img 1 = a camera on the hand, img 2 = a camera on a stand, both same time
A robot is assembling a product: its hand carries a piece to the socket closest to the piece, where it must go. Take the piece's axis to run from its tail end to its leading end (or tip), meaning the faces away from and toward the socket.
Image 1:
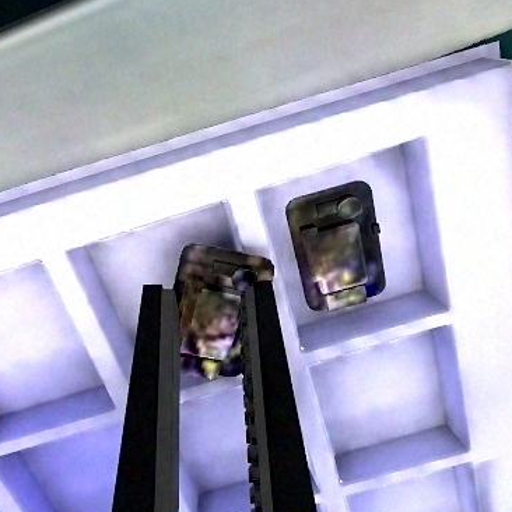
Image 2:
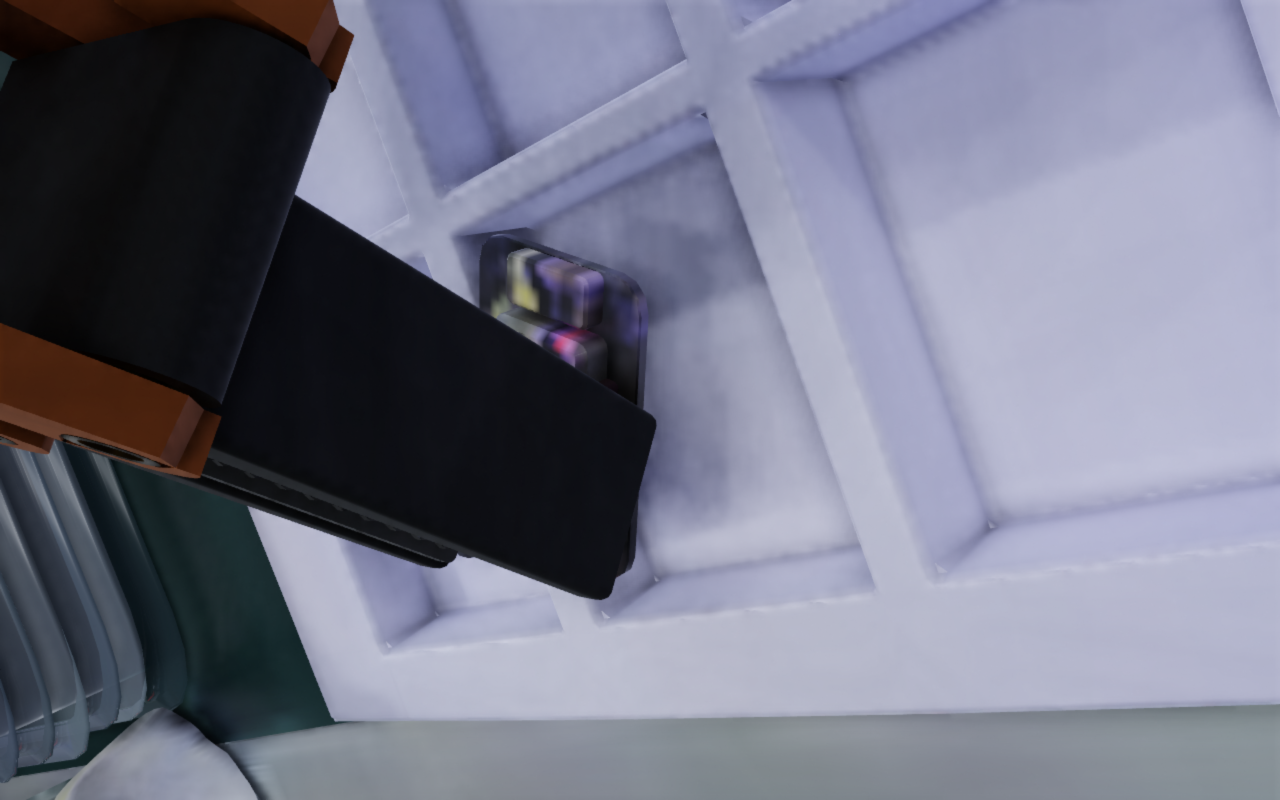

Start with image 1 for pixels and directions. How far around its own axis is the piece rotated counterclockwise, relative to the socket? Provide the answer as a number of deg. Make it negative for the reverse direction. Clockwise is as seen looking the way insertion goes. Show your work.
Across its leading end, its midline runs from [169, 303] to [258, 321]
Matched to the socket, that would run from [170, 325] to [258, 299]
So it's rolled about 31° clockwise
Final answer: -31

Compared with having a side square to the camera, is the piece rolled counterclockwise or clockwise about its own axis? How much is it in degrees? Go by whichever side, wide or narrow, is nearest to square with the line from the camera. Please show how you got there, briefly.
Across its leading end, its midline runs from [169, 303] to [258, 321]
Square to the camera, that would run from [168, 316] to [260, 308]
So it's rolled about 19° clockwise
Final answer: 19 deg clockwise

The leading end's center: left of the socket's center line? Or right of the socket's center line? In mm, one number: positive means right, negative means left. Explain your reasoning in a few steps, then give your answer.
Leading end at [214, 312], socket at [178, 309]
Gap along the axis ≈ 4.0 mm
Pushed straight in, it lands at [213, 305]
Its miss has a component of 34.7 px right
Scale that way ≈ 3.41 px/mm
Offset = 34.7 / 3.41 = 10.2 mm
Final answer: 10.2

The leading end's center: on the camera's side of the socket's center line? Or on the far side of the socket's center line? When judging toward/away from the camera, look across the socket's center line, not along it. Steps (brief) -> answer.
Image 1: leading end at [214, 312], socket at [178, 309]
Image 2: leading end at [560, 406], socket at [642, 396]
Let g be the gap along the axis, d the offset away from image 1's camera, and s the offset to the right in image 1
s ≈ 10.2 mm
In image 1 it looks 0.7 mm out along the axis: 0.5 g + 0.87 d - 0.07 s = 0.7
In image 2 it looks 9.8 mm out along the axis: 0.72 g - 0.23 d + 0.65 s = 9.8
Solving: g = 4.2 mm, d = -0.8 mm
Final answer: Camera's side

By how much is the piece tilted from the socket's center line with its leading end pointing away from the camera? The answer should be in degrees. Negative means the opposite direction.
1

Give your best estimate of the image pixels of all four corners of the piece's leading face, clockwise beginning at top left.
[184, 239], [277, 259], [240, 377], [155, 361]

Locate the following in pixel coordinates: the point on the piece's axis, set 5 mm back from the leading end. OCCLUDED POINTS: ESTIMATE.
[215, 321]

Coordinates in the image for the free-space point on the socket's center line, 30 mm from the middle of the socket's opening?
[177, 374]

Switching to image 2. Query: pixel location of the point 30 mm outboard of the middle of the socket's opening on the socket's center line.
[451, 476]

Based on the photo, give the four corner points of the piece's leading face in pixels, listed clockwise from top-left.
[486, 226], [650, 281], [633, 584], [486, 508]

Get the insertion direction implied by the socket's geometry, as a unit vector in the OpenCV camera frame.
[0.66, -0.28, 0.69]

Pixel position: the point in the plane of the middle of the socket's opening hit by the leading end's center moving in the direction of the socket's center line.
[583, 397]
